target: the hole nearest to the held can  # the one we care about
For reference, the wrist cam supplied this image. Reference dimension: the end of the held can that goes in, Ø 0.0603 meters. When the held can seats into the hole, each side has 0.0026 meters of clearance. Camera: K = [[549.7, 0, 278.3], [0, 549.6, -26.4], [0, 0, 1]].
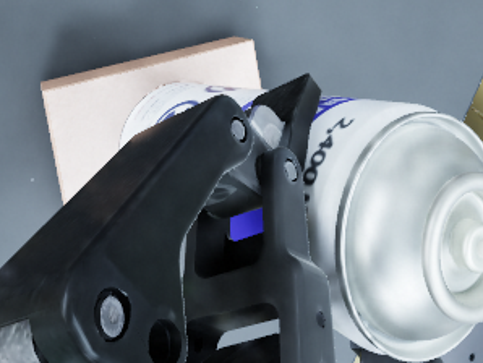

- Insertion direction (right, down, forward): [-0.43, 0.03, 0.90]

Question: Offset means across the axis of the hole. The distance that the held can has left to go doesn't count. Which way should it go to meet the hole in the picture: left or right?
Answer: Right

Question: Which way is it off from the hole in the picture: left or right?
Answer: Left
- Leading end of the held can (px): (176, 143)

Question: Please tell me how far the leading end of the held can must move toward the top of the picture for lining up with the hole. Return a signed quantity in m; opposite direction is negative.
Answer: -0.006

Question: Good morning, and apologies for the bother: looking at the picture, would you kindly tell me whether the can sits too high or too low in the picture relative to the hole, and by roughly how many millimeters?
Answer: Too high, by 6 mm
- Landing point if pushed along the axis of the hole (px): (162, 130)
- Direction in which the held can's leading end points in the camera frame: [-0.53, 0.13, 0.84]
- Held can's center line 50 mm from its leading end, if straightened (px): (207, 172)

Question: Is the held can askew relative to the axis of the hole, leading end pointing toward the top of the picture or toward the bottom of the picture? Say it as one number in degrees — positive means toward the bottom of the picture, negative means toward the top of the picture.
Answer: 5.4

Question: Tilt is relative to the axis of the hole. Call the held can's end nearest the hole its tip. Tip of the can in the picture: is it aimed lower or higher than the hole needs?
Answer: lower
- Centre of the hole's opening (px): (181, 139)
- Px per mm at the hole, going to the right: 1.8
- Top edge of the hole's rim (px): (182, 79)
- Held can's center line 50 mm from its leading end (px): (220, 158)
